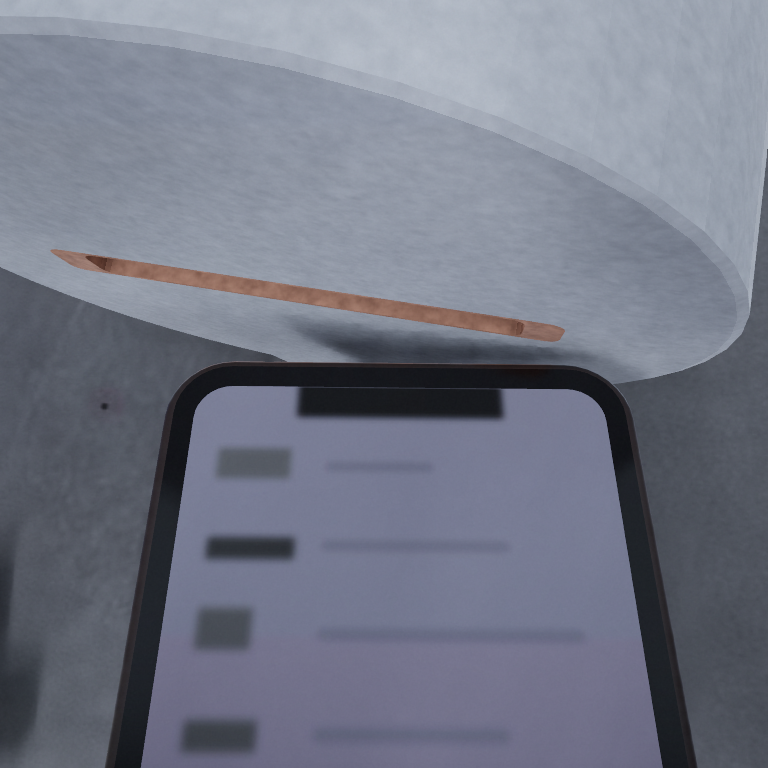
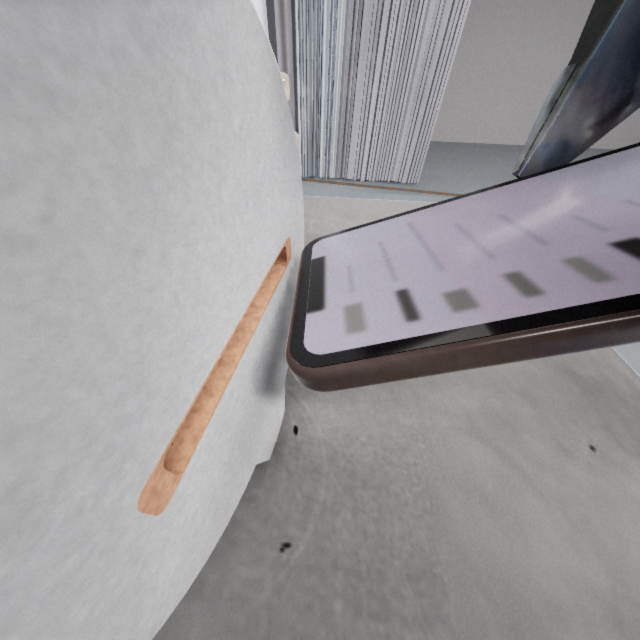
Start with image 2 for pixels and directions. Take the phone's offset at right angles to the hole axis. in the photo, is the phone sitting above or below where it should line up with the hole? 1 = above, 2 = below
1
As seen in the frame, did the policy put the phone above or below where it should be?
Above
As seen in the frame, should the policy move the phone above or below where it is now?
Below
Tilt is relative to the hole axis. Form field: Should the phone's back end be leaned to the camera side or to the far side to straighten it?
The back end should be leaned 6° to the far side.
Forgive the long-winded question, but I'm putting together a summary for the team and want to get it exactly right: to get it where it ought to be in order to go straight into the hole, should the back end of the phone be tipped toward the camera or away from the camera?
Away
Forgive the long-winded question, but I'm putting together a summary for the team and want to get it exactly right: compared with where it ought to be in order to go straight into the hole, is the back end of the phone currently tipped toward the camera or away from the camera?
Toward
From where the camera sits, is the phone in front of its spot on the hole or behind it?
behind
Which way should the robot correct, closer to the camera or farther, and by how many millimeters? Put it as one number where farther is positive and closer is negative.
-16.7 mm
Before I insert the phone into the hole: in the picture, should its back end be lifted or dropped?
Dropped
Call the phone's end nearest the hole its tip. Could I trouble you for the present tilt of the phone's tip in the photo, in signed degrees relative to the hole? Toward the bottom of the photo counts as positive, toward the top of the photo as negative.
+21°
